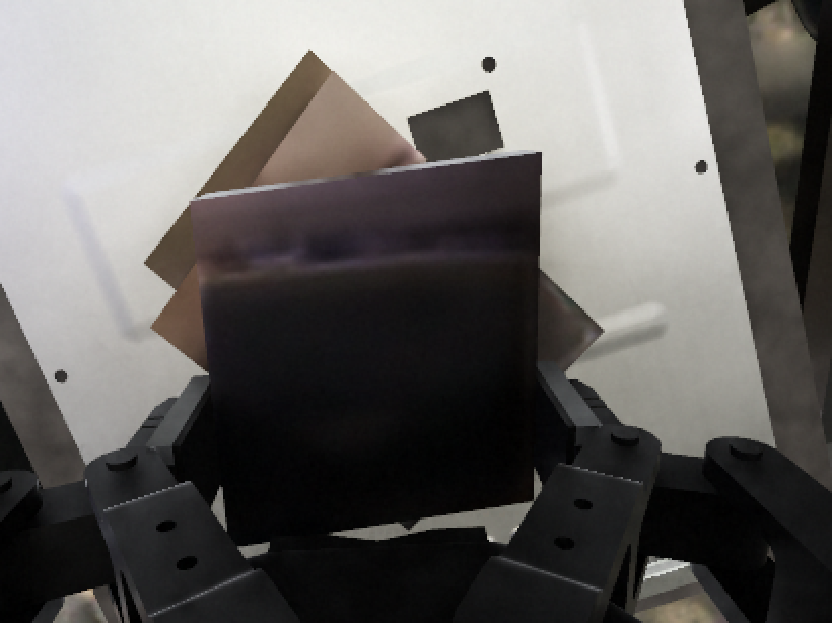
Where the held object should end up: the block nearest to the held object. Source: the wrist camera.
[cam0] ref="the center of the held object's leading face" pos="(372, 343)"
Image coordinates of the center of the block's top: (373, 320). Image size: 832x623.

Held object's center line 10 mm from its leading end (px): (372, 357)
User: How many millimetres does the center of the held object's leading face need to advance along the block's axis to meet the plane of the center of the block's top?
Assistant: Hard to tell from nearly end-on: roughly 0 to 16 mm. A side view would help.
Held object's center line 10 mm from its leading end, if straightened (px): (371, 354)
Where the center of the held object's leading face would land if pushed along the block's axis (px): (372, 339)
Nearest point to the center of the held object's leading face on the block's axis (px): (373, 324)
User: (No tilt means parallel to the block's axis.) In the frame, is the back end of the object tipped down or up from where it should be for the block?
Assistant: down
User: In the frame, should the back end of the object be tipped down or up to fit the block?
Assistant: up
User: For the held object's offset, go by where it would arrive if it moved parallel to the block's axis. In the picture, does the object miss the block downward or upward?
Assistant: It misses downward in the picture.
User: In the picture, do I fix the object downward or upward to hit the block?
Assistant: Fix it upward in the picture.
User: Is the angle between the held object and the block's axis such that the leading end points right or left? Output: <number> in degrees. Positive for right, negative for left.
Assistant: -1
